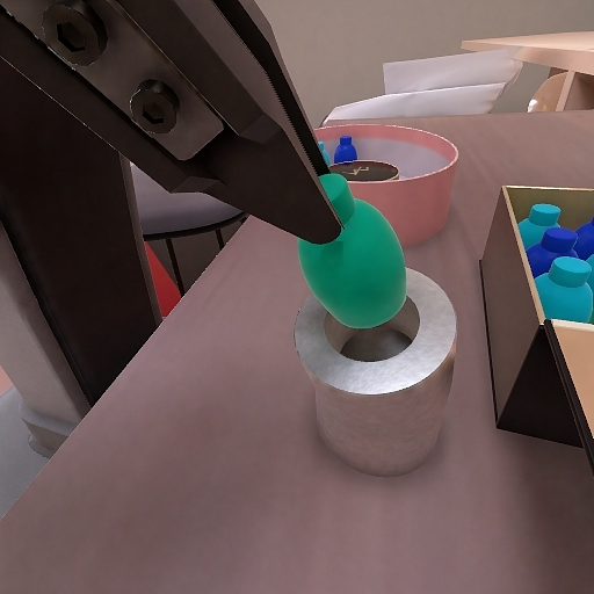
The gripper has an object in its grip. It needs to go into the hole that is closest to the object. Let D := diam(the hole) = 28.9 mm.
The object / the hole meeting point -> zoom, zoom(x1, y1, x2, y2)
zoom(270, 160, 500, 390)
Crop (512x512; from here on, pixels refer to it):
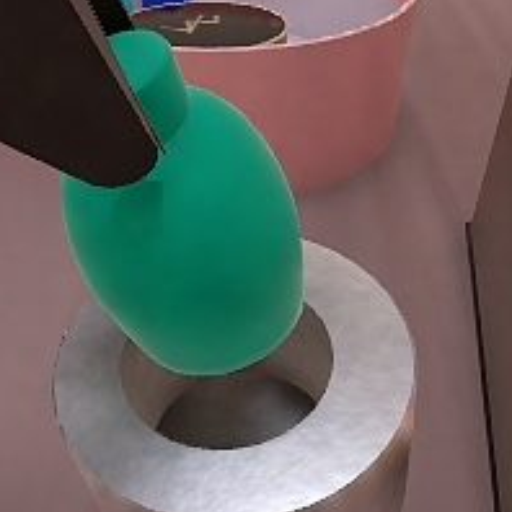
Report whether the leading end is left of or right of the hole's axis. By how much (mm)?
right, 0.9 mm
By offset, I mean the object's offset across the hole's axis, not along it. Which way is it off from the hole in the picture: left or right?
Right
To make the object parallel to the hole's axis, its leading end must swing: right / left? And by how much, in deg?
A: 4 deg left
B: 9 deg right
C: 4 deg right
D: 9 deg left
D
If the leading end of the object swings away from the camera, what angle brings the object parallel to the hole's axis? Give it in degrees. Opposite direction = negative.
+1
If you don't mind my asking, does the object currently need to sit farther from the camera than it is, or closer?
closer
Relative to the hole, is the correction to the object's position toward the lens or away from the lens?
Toward the lens
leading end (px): (219, 309)
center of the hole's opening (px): (222, 357)
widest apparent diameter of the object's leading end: 173 px
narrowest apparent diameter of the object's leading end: 127 px
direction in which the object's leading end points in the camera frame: [0.42, 0.61, 0.67]
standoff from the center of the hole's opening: 4.5 mm
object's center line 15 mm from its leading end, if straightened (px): (204, 233)
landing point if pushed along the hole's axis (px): (223, 329)
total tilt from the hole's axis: 9 deg
